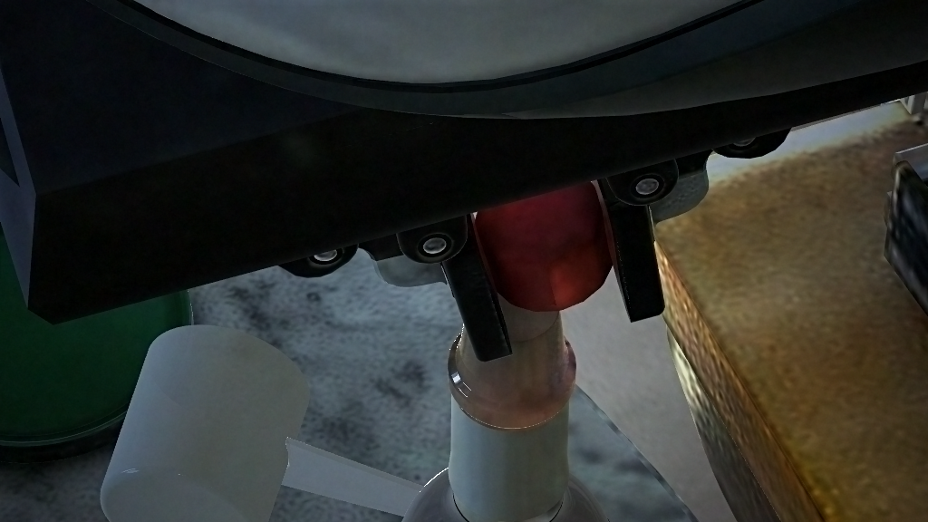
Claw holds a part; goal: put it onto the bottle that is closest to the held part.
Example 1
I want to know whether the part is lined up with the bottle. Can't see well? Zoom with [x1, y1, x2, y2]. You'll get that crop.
[370, 110, 680, 420]
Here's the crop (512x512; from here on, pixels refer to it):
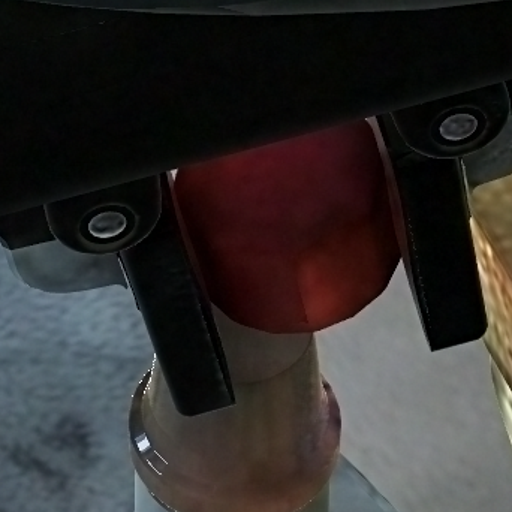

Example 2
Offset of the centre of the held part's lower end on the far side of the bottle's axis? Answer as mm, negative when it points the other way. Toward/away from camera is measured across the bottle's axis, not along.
-3.0

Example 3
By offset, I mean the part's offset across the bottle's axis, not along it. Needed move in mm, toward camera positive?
-3.0 mm

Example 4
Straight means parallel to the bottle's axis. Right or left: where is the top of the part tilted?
left

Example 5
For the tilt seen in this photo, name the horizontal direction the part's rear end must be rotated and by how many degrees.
Right, 11°
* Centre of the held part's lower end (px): [298, 246]
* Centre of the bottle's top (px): [237, 324]
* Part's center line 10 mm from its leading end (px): [285, 193]
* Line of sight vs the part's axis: 38°
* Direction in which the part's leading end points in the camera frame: [0.18, 0.59, 0.79]
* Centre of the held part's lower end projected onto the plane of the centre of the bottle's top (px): [293, 346]
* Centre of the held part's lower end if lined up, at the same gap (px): [241, 224]
